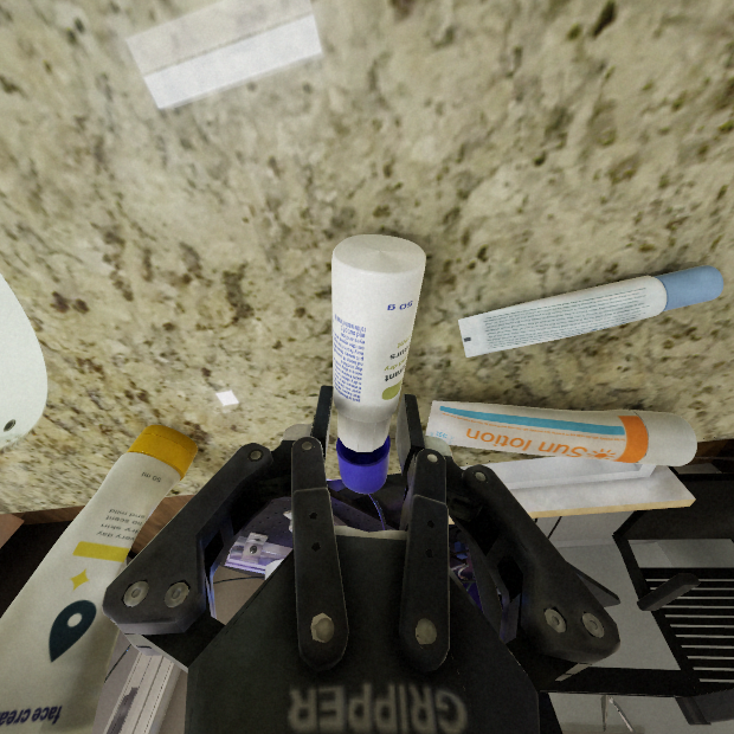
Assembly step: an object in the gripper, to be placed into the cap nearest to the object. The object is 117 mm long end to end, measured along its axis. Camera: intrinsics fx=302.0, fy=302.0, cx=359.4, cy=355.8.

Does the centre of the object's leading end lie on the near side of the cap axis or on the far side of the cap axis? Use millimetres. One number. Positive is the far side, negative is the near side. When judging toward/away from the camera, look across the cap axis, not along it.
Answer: -3
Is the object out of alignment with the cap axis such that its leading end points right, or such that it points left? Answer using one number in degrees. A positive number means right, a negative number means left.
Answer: -4
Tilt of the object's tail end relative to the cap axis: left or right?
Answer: right
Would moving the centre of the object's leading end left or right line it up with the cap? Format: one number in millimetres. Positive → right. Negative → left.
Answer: 0
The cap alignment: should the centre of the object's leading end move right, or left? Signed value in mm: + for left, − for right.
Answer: 0
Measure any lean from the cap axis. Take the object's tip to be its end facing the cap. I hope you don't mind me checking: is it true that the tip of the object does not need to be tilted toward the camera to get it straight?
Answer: No
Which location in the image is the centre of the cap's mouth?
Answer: [363, 442]
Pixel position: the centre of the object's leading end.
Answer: [362, 429]
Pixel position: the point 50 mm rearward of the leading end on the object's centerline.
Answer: [367, 375]
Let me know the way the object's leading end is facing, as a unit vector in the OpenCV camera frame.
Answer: [-0.05, 0.74, 0.67]
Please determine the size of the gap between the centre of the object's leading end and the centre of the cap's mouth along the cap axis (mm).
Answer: 18 mm
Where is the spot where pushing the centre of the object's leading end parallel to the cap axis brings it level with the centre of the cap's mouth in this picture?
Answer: [363, 446]
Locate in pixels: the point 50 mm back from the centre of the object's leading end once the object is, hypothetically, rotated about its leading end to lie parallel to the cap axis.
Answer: [360, 368]
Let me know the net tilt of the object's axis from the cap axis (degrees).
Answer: 7 degrees
